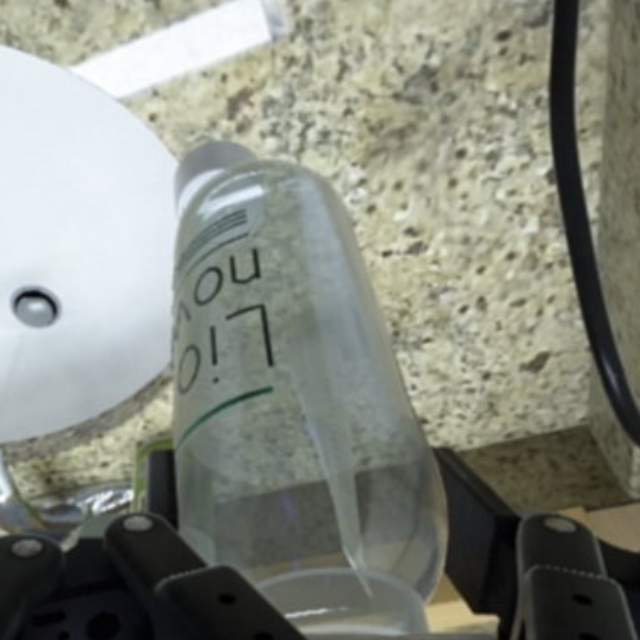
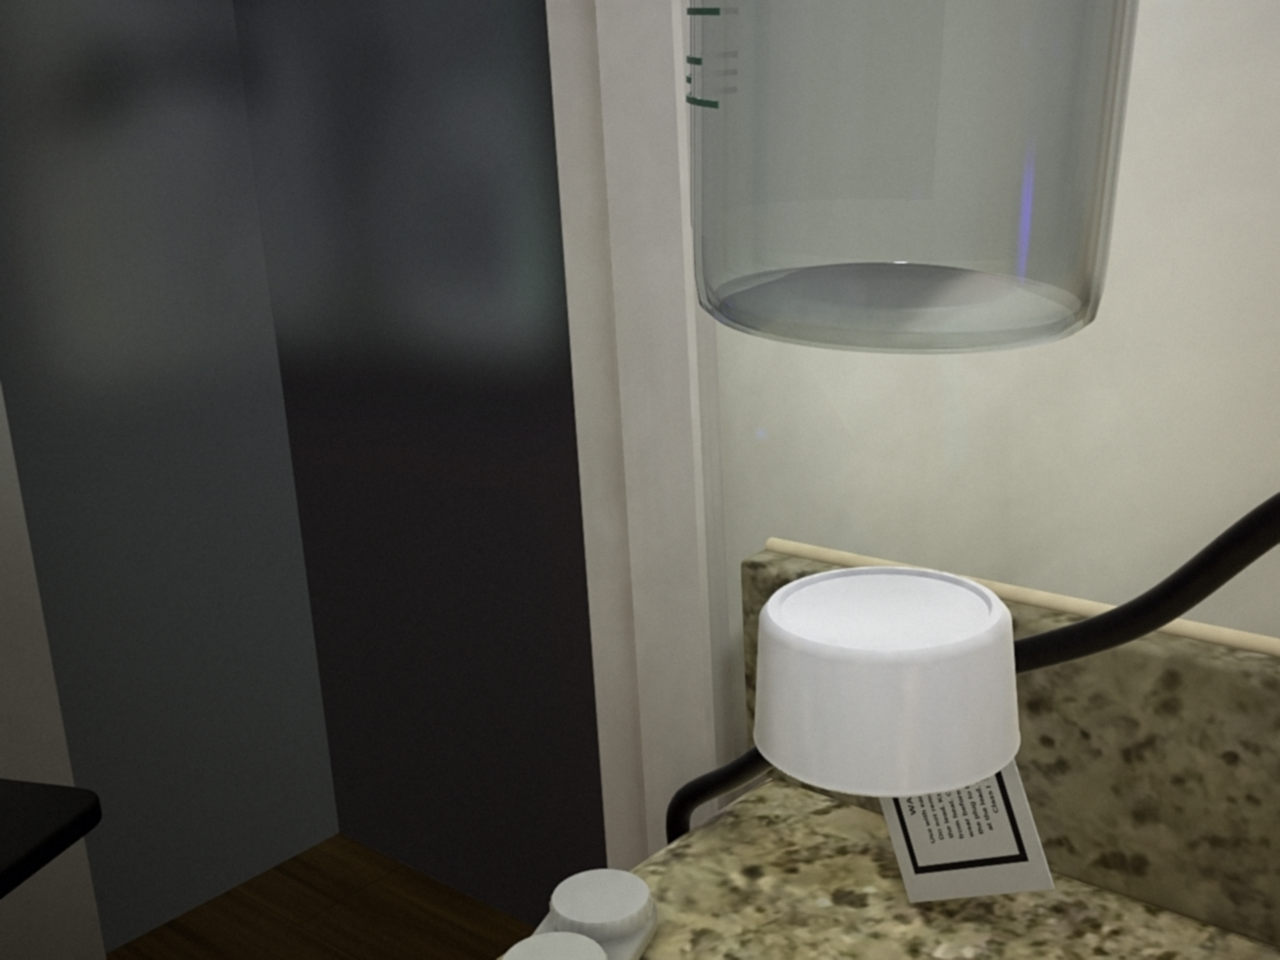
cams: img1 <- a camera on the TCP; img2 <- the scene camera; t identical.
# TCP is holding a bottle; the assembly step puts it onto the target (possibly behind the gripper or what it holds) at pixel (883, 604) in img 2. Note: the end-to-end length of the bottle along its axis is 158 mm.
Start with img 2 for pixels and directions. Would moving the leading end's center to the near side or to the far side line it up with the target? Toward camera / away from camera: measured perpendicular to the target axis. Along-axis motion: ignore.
near side

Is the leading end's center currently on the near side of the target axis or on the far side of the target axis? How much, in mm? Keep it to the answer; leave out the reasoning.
15.9 mm to the far side

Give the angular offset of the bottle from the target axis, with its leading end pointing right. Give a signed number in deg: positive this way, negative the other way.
-4

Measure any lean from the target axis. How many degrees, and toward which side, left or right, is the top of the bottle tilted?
4 degrees, right

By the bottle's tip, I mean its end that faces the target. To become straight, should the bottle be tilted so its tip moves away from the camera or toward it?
It should be tilted so its tip moves toward the camera.

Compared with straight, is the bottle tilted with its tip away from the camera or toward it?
It's tilted with its tip away from the camera.
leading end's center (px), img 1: (260, 235)
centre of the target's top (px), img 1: (220, 210)
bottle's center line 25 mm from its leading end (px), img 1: (267, 283)
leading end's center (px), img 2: (893, 312)
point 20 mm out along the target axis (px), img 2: (882, 463)
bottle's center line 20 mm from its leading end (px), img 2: (901, 166)
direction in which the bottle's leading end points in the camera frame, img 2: [0.00, 0.95, 0.32]
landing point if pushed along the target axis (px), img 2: (895, 565)
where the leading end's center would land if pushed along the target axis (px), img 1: (253, 181)
